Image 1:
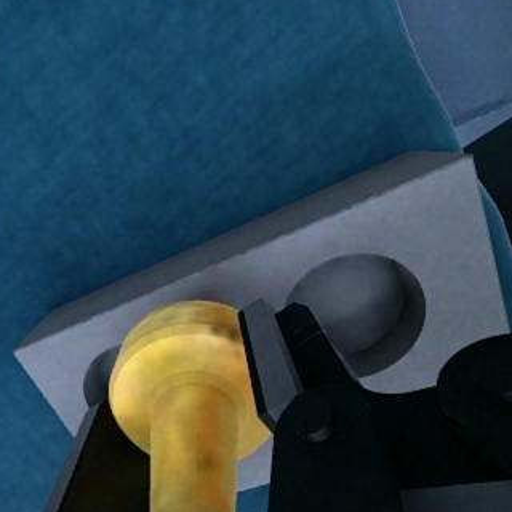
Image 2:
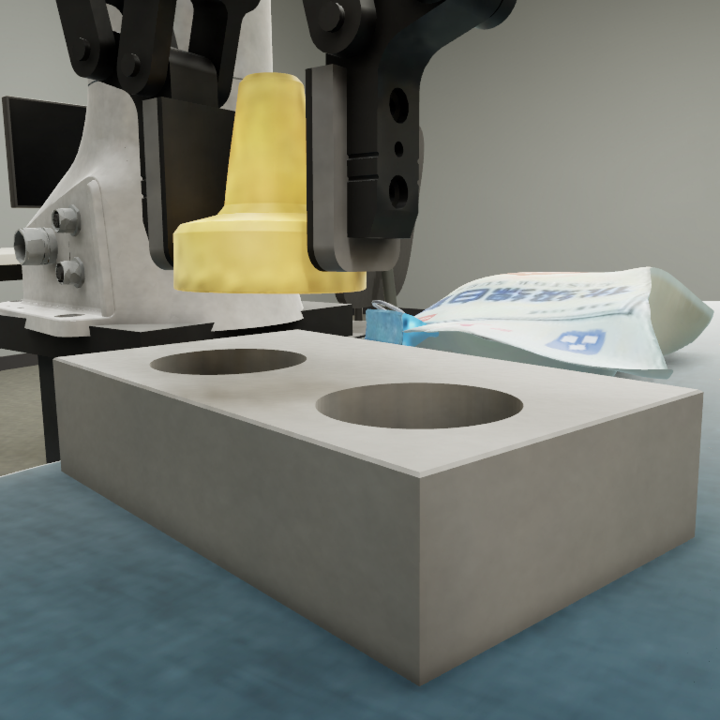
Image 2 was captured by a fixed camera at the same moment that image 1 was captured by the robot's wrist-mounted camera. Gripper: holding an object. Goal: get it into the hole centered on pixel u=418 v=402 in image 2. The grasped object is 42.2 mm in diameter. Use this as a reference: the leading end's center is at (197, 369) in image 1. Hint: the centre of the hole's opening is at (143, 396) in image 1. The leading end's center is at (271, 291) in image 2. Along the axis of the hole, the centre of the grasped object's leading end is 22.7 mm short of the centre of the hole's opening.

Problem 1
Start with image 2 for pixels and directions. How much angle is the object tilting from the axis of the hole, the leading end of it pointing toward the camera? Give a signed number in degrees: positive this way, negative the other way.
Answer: 1
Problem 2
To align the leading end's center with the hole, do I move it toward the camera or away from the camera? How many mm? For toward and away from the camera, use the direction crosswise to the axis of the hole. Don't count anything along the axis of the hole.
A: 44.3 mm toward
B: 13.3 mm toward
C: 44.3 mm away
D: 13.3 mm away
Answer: B
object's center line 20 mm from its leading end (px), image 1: (193, 422)
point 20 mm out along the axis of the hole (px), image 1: (130, 437)
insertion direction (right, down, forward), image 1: [0.07, -0.37, 0.93]
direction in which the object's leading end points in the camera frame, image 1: [0.05, -0.37, 0.93]
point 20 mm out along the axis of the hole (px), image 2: (418, 307)
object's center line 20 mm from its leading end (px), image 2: (268, 198)
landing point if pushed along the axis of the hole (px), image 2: (274, 392)
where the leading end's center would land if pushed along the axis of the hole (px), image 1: (201, 329)
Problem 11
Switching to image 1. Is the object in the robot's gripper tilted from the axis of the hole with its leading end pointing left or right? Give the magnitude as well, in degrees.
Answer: 1 deg left
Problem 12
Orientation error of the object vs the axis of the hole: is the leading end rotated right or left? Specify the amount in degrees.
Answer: 1 deg left
